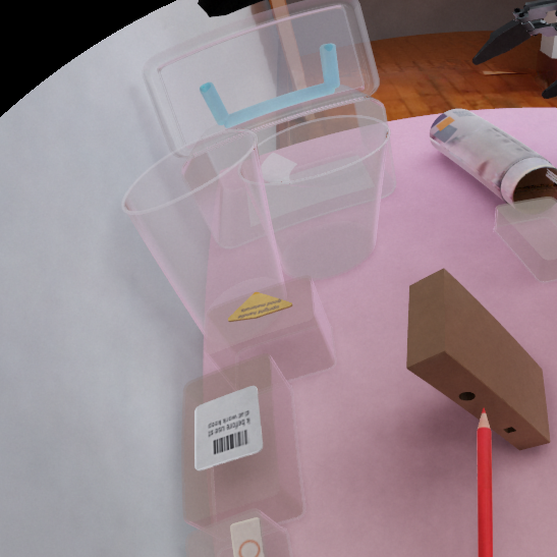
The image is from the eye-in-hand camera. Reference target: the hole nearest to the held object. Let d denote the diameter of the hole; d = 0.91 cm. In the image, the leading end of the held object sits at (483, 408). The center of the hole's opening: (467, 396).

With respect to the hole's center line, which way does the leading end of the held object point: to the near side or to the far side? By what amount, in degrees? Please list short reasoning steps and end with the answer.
If it were straight, the held object would be seen about 59° from end-on
It's seen about 63° from end-on
Its rear end leans 63 - 59 = 4° to the far side, so its leading end points to the near side
Answer: Near side, 4°
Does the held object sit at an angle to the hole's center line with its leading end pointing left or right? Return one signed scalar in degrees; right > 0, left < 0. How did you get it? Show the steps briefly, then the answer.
Leading end at (483, 408)
50 mm back along its center line: (484, 496)
If it were straight, that would be at (487, 494)
The difference has a component of 3.0 px left
At about 2.0 px/mm, that's 3.0 / 2.0 = 1.5 mm
Its rear end leans asin(1.5 / 50) = 2° that way, so its leading end points right
Answer: 2
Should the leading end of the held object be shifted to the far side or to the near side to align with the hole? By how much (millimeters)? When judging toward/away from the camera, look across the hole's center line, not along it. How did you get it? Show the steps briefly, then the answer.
Leading end at (483, 408), hole at (467, 396)
Gap along the axis ≈ 9.7 mm
Pushed straight in, it lands at (482, 393)
Its miss has a component of 2.4 px to the near side
Scale that way ≈ 0.96 px/mm
Offset = 2.4 / 0.96 = 2.5 mm
Answer: Far side, 2.5 mm
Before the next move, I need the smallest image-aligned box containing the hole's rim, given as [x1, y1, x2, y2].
[458, 392, 475, 400]
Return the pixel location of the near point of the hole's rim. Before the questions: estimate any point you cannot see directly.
(466, 391)
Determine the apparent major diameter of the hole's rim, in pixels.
17 px
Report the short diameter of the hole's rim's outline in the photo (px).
9 px
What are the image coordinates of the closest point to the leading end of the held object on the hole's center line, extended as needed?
(467, 411)
